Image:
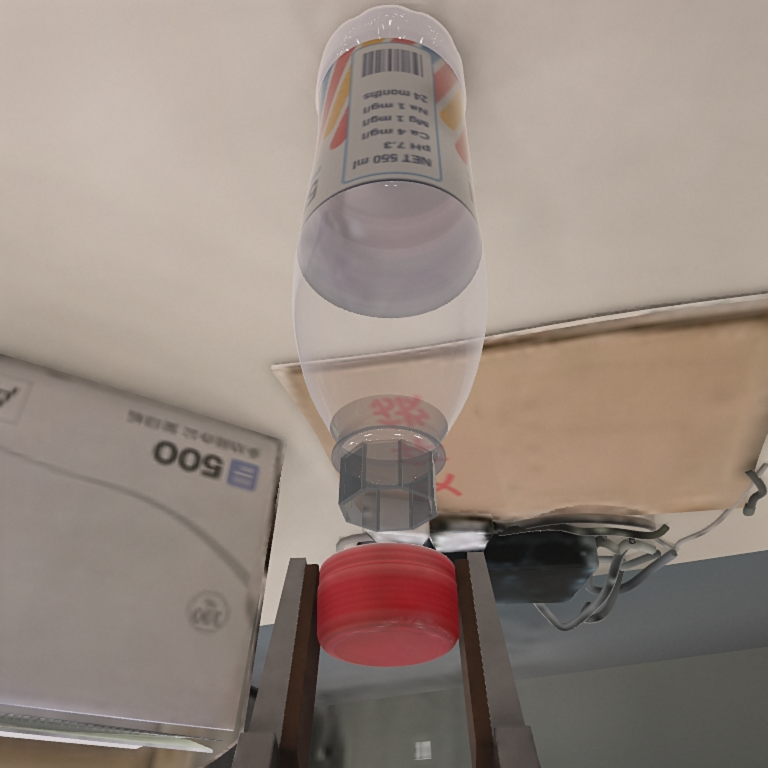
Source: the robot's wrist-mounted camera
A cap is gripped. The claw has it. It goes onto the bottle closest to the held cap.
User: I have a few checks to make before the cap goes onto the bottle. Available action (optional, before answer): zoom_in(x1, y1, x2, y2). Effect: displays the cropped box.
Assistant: zoom_in(200, 380, 520, 700)
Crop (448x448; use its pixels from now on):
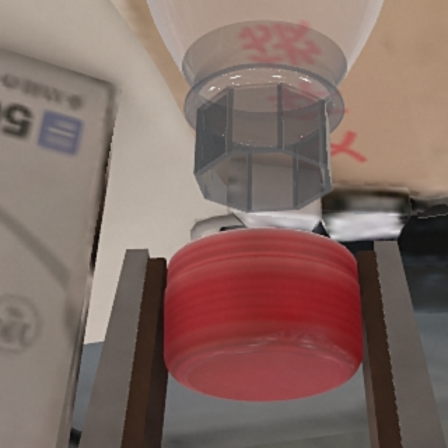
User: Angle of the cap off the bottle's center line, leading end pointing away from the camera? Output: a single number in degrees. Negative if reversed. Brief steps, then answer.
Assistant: Leading end at (262, 267)
10 mm back along its center line: (263, 325)
If it were straight, that would be at (262, 326)
The difference has a component of 0.1 px towards the camera
At about 2.16 px/mm, that's 0.1 / 2.16 = 0.0 mm
Its tail end leans asin(0.0 / 10) = 0° that way
Final answer: 0
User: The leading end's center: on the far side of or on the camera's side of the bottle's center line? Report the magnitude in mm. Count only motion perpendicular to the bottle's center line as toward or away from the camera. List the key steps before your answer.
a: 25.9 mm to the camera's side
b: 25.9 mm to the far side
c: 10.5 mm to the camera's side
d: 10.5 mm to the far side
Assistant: Leading end at (262, 267), bottle at (263, 182)
Gap along the axis ≈ 21.2 mm
Pushed straight on, it lands at (262, 155)
Its miss has a component of 26.9 px towards the camera
Scale that way ≈ 2.57 px/mm
Offset = 26.9 / 2.57 = 10.5 mm
Final answer: c
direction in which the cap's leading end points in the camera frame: [-0.01, -0.79, 0.61]
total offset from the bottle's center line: 10.5 mm
